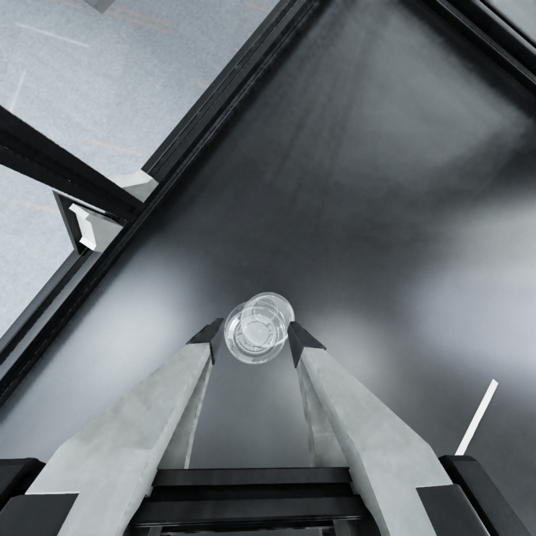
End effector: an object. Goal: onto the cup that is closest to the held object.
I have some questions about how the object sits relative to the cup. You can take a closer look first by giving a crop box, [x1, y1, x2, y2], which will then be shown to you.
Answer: [160, 240, 320, 400]
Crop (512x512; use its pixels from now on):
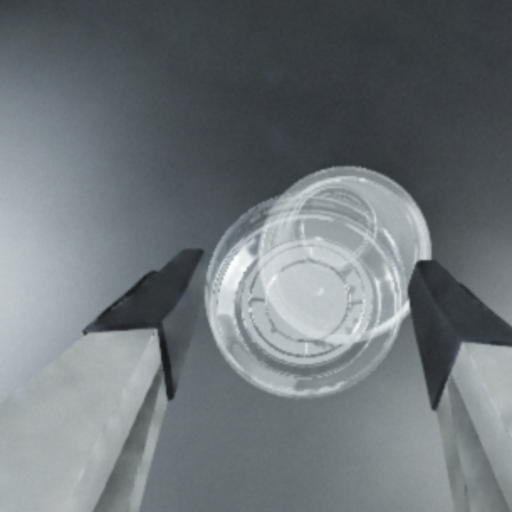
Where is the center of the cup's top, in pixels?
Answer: [346, 255]
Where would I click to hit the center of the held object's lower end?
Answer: [306, 292]
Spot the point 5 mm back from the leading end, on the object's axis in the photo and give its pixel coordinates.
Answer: [307, 301]
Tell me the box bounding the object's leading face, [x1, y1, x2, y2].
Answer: [205, 191, 405, 390]
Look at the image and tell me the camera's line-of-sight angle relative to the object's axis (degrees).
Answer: 24.1°
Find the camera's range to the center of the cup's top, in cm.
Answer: 14.4 cm
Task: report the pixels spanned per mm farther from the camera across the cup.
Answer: 4.0
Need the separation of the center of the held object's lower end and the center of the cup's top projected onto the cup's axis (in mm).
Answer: 6.8 mm
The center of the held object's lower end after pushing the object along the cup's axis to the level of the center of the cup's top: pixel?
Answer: [306, 283]
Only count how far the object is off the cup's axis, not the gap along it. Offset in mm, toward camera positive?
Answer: -4.2 mm
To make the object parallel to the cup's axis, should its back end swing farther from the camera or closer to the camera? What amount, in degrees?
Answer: Closer, 6.2°
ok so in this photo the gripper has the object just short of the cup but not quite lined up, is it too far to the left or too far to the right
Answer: too far to the left
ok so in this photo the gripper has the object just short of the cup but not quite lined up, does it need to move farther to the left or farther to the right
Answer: farther to the right
